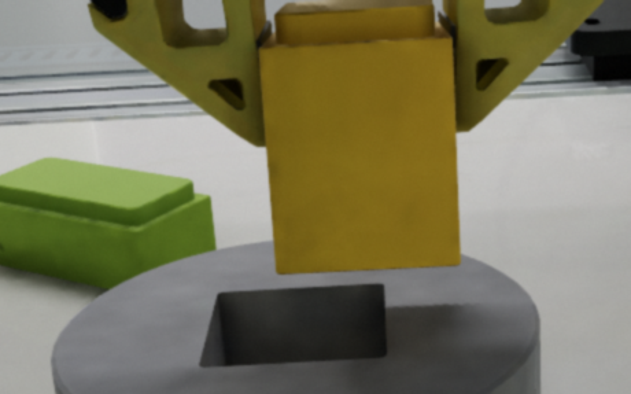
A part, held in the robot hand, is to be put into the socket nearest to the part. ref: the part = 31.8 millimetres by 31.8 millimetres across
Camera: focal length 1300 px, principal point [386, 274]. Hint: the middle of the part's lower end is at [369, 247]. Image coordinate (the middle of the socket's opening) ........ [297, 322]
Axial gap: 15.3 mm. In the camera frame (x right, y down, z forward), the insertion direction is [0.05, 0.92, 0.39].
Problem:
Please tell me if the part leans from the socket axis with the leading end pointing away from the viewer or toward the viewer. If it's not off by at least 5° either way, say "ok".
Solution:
Toward
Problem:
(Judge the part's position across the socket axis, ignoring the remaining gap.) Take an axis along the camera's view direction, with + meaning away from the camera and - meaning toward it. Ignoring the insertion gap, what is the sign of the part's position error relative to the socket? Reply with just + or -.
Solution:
-
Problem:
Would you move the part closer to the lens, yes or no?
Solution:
No
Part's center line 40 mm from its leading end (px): [356, 24]
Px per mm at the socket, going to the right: 5.3
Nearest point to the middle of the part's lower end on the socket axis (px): [290, 247]
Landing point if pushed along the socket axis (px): [374, 323]
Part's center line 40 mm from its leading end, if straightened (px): [356, 28]
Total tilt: 7°
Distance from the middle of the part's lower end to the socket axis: 14.7 mm
